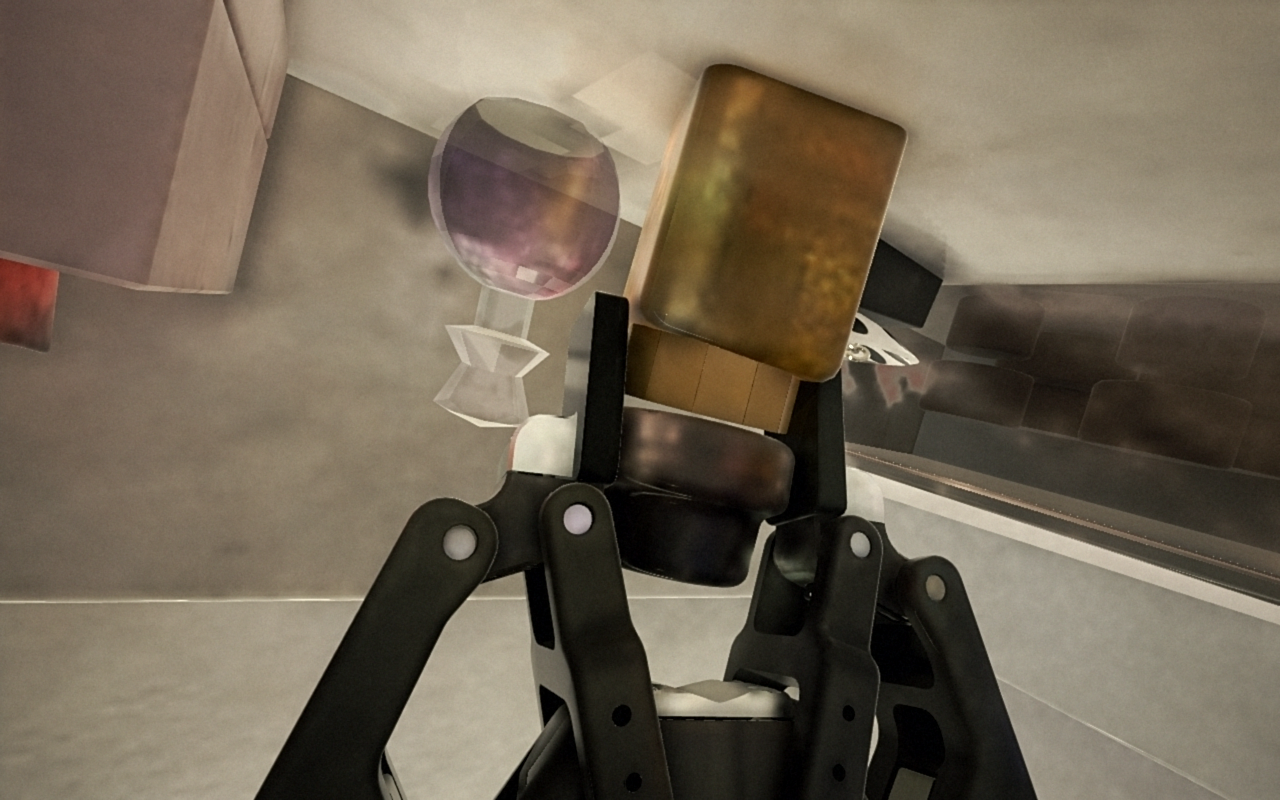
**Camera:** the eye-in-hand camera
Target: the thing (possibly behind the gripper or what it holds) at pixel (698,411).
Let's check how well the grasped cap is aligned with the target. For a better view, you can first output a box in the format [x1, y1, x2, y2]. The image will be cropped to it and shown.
[500, 340, 860, 700]
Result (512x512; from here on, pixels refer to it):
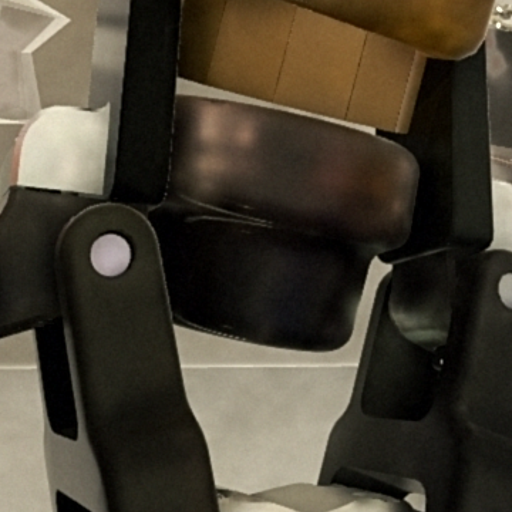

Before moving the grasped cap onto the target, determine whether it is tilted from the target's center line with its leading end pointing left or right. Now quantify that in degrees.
3° left

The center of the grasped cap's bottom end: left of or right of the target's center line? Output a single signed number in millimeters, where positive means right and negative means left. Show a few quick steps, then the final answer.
Leading end at [271, 124], target at [282, 101]
Gap along the axis ≈ 3.9 mm
Pushed straight on, it lands at [277, 100]
Its miss has a component of 4.7 px left
Scale that way ≈ 6.45 px/mm
Offset = 4.7 / 6.45 = 0.7 mm
Answer: -0.7

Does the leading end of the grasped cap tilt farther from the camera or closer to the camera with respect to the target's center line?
Farther
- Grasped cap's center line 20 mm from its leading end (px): [246, 252]
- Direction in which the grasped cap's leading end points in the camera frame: [0.20, -0.97, 0.15]
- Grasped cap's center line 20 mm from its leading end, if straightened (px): [240, 248]
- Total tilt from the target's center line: 11°
